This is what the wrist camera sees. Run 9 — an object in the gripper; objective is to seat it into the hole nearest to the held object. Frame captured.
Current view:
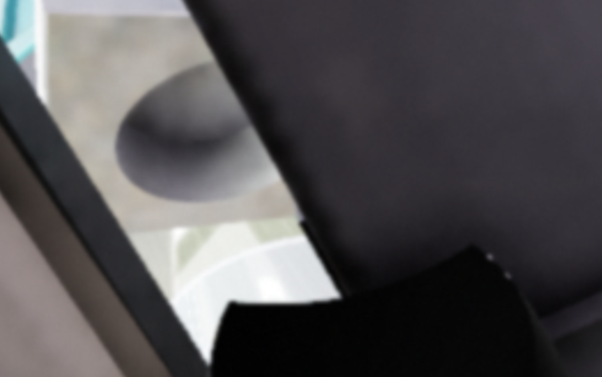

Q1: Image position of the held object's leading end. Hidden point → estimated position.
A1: (274, 297)

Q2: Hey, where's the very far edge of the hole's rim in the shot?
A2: (244, 195)

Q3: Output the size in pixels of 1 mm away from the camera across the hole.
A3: 3.3

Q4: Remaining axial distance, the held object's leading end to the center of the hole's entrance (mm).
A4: 30.0 mm

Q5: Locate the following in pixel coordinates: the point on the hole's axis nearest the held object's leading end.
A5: (268, 275)

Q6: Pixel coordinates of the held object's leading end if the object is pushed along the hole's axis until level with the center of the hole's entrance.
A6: (233, 163)

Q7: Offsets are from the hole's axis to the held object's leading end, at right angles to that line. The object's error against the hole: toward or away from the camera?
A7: Away

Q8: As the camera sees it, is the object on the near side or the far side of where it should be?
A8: the far side

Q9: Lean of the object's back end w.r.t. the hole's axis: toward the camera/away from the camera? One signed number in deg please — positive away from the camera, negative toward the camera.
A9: -1.3

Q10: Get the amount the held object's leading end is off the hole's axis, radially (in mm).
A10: 8.7 mm
